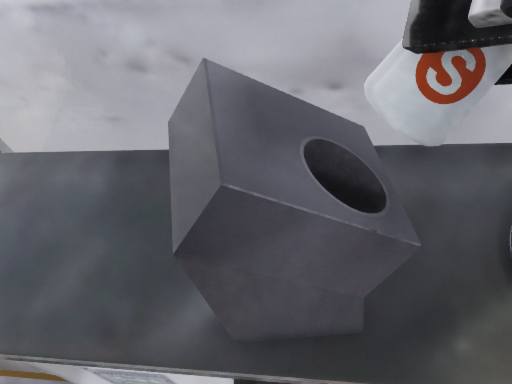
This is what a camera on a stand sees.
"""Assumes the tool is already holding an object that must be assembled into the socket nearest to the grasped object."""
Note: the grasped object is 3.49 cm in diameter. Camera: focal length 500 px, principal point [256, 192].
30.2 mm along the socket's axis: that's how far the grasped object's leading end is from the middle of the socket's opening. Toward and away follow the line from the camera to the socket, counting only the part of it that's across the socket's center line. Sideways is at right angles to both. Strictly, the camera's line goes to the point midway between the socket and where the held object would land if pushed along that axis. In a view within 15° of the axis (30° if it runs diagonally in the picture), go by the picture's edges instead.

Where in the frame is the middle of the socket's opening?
[345, 174]
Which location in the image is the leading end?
[399, 116]
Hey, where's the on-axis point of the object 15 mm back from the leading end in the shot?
[428, 83]
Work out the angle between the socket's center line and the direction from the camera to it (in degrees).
64
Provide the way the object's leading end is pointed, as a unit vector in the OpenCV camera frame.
[-0.50, 0.67, 0.55]
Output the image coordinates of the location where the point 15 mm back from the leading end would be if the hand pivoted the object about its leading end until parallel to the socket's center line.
[429, 83]
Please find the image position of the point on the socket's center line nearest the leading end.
[397, 116]
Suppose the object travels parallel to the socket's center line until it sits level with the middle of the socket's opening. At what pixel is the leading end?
[348, 174]
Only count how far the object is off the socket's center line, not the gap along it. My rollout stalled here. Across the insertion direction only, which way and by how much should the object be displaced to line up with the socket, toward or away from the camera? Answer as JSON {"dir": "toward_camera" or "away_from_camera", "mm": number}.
{"dir": "toward_camera", "mm": 2}
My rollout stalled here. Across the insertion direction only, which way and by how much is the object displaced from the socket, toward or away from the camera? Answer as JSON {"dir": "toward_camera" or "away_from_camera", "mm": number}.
{"dir": "away_from_camera", "mm": 2}
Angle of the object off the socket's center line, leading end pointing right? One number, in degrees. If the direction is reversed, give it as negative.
0
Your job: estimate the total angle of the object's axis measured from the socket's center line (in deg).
1
